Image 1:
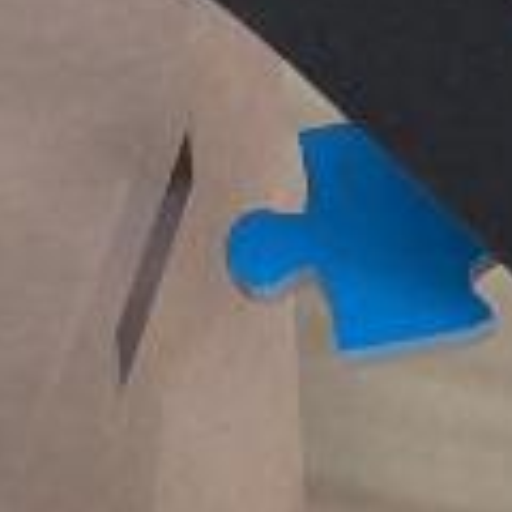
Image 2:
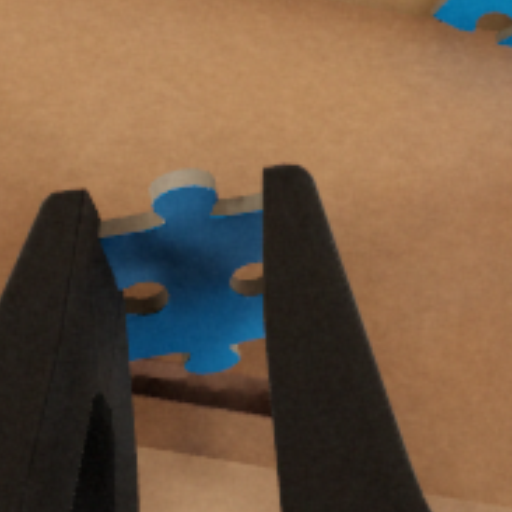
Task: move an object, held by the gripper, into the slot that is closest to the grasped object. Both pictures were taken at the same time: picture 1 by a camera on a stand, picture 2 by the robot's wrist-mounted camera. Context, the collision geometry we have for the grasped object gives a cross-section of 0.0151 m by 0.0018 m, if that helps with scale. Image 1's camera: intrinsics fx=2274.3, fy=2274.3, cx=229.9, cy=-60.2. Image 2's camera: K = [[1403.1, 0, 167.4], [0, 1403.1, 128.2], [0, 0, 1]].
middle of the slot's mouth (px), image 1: [157, 251]
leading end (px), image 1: [227, 263]
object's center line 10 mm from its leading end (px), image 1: [411, 229]
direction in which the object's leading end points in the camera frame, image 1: [-0.98, 0.18, 0.02]
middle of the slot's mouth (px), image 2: [200, 386]
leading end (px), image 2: [212, 364]
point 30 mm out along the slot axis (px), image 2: [275, 185]
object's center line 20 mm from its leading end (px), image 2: [192, 249]
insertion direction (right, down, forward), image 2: [-0.18, 0.67, 0.72]
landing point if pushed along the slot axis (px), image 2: [203, 387]
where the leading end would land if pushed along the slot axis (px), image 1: [155, 256]
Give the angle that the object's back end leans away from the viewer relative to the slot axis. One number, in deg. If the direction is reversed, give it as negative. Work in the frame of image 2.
-10
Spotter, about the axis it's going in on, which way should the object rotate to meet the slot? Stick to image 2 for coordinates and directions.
Clockwise
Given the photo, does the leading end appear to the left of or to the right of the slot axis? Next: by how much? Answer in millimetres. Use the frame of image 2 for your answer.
0.3 mm right
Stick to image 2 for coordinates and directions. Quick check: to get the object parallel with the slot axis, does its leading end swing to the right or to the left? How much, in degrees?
14° left
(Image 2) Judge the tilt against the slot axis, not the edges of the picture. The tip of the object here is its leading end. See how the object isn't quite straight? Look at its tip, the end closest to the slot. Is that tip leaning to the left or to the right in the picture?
Right
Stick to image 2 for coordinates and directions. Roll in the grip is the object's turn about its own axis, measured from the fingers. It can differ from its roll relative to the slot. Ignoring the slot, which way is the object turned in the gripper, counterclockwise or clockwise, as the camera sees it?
It's turned counterclockwise in the gripper.
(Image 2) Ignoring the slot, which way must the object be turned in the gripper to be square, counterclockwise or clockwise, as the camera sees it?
It must be turned clockwise in the gripper.
